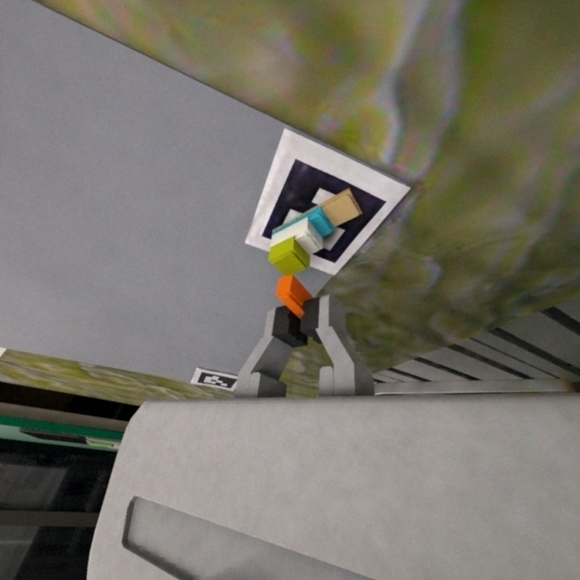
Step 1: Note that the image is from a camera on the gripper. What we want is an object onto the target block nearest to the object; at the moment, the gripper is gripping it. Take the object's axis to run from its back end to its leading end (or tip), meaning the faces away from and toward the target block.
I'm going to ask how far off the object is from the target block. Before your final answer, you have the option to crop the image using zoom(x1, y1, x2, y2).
zoom(240, 230, 350, 340)
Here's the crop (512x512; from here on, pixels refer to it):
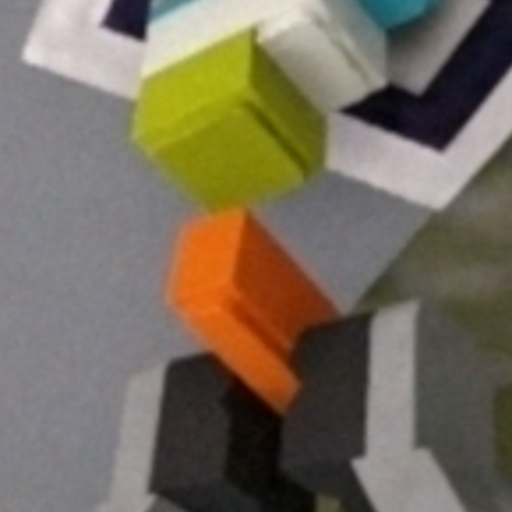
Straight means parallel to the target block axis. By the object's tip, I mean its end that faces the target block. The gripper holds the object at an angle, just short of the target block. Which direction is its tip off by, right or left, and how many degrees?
Right, 5 degrees
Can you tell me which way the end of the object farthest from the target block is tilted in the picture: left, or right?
Left
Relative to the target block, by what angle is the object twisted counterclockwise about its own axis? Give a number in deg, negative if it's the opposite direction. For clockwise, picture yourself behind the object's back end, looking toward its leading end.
-2
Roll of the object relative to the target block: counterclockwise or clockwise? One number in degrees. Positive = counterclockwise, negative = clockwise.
-2
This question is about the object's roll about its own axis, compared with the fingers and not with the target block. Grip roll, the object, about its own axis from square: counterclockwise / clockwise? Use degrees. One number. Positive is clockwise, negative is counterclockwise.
0
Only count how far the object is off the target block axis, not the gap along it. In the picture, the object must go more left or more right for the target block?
More left
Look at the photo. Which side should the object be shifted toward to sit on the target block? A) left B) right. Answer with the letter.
A
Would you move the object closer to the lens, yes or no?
Yes
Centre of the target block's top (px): (228, 167)
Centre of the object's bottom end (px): (294, 301)
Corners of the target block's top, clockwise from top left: (141, 152), (244, 104), (315, 182), (214, 223)
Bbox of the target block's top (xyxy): [141, 104, 315, 223]
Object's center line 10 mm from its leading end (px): (283, 378)
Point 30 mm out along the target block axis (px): (208, 396)
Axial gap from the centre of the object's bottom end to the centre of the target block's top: 12.4 mm
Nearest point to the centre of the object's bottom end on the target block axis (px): (221, 254)
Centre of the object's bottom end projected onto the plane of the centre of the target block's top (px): (298, 215)
